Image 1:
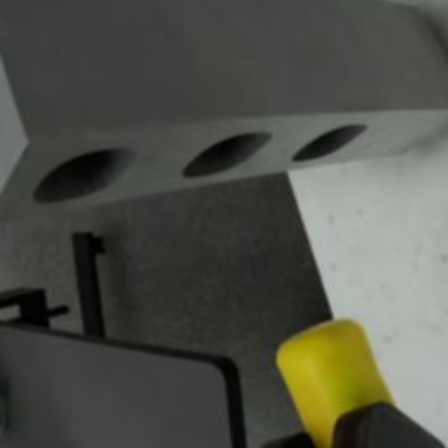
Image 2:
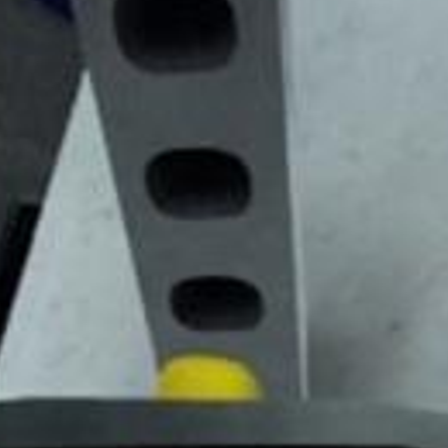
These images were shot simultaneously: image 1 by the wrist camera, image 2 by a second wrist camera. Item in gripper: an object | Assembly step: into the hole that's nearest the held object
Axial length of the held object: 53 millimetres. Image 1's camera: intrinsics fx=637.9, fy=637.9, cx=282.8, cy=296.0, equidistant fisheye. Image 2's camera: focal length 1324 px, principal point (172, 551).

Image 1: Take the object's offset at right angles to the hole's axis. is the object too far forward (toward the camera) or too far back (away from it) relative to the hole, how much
too far forward, 4 mm
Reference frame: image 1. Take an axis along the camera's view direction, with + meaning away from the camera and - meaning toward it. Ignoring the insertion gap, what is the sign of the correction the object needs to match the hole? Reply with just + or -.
+
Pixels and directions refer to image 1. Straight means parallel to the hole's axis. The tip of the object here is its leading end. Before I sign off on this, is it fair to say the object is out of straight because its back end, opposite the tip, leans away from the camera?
Yes
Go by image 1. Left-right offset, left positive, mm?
-1 mm
